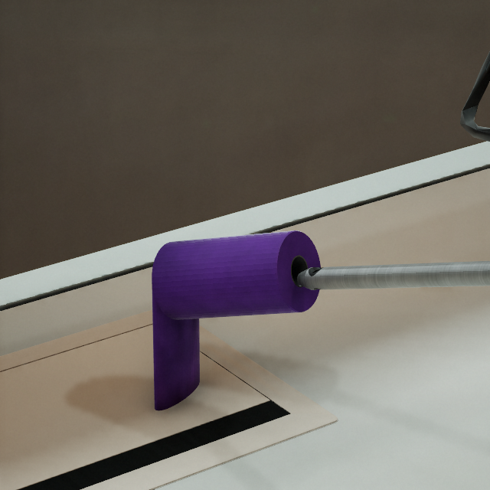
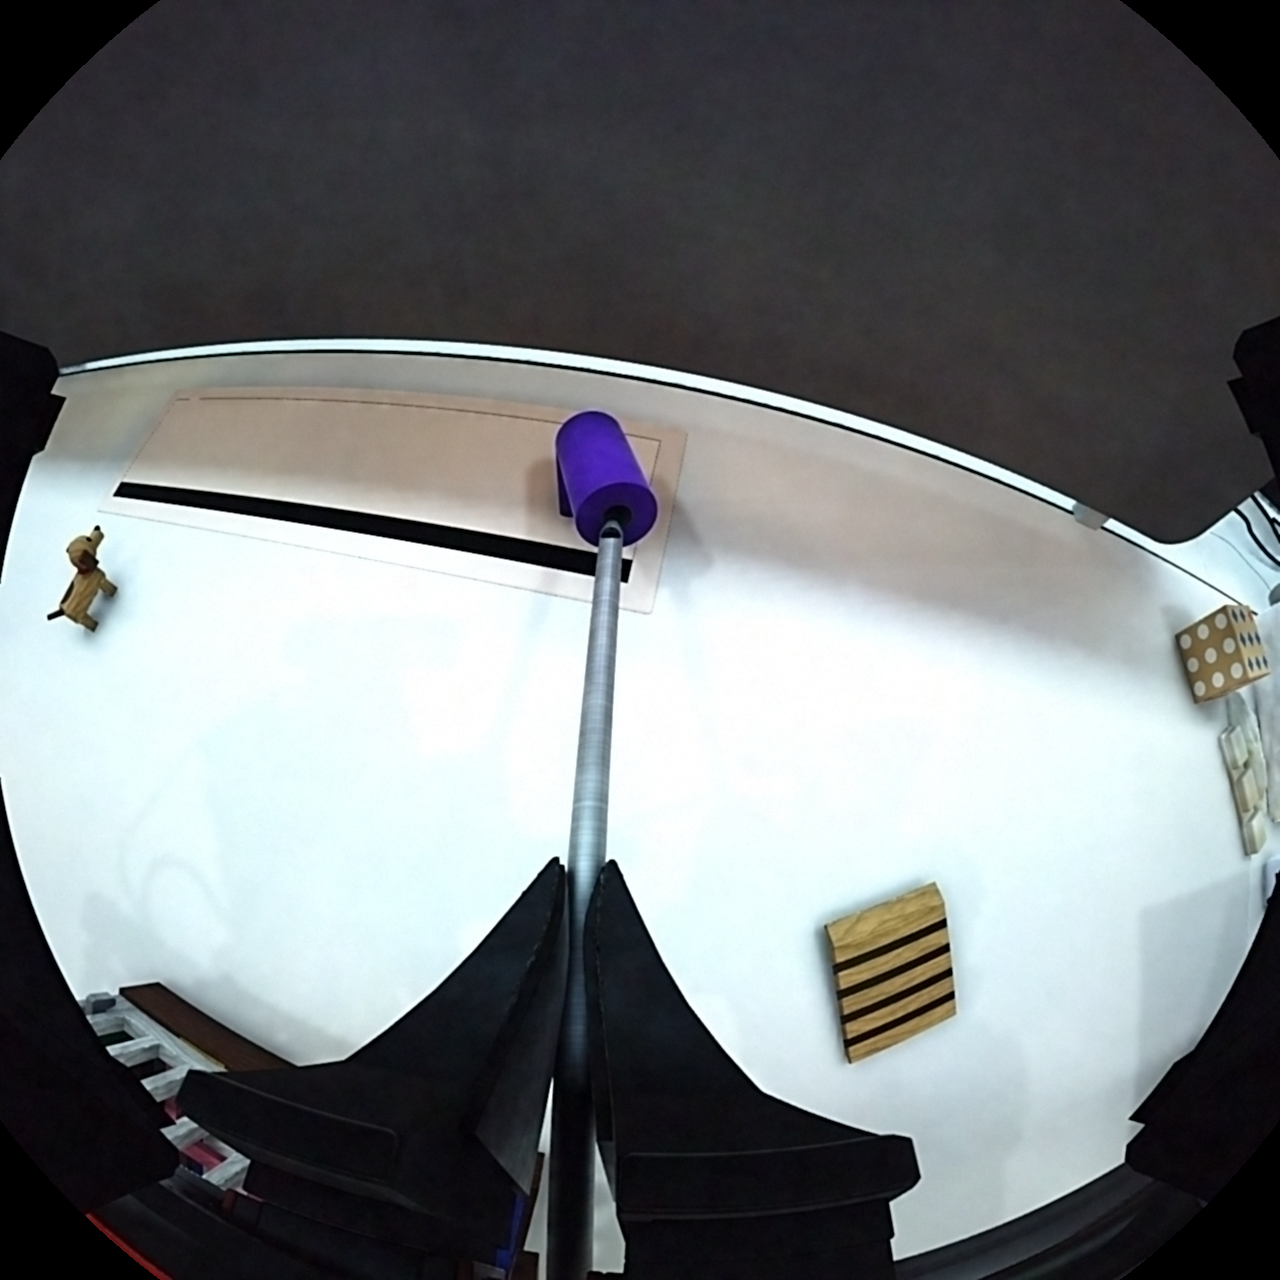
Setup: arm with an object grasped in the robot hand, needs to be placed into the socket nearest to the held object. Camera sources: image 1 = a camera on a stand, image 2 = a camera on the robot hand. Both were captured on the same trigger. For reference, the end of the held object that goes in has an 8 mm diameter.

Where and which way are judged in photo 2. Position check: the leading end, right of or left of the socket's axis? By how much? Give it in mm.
Left, 3 mm
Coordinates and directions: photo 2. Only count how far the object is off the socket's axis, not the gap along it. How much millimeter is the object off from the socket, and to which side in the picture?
3 mm to the left
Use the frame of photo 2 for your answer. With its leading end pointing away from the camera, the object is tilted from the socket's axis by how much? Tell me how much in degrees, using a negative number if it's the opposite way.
+7
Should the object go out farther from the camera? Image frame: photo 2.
No
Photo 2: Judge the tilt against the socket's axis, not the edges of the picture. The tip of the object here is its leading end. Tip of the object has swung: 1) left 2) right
2
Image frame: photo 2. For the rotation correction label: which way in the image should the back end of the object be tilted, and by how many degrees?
Right, 13°
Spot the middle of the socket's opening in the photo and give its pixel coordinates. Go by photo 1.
(299, 271)
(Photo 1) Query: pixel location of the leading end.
(301, 279)
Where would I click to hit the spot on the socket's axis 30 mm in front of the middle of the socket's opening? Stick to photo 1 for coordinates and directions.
(371, 265)
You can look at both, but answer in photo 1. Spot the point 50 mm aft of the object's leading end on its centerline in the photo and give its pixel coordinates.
(400, 276)
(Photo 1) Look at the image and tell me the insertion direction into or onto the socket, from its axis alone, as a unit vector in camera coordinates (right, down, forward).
[-0.82, 0.07, 0.57]
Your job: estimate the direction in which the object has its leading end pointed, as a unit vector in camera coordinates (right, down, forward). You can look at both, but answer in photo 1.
[-0.65, 0.03, 0.76]
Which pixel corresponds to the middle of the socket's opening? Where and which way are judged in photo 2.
(617, 517)
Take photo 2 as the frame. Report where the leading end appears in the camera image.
(612, 525)
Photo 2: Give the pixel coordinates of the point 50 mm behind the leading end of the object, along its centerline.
(603, 626)
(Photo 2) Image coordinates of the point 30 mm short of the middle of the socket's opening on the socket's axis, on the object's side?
(638, 574)
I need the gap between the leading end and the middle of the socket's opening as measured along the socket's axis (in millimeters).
1 mm
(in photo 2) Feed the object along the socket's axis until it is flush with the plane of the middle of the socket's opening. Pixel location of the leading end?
(611, 523)
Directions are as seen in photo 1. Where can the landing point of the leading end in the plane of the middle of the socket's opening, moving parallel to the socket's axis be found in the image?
(298, 279)
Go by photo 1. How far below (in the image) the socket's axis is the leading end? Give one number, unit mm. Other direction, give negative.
+3
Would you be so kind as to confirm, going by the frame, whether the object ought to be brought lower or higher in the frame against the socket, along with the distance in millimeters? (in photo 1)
Higher, 3 mm
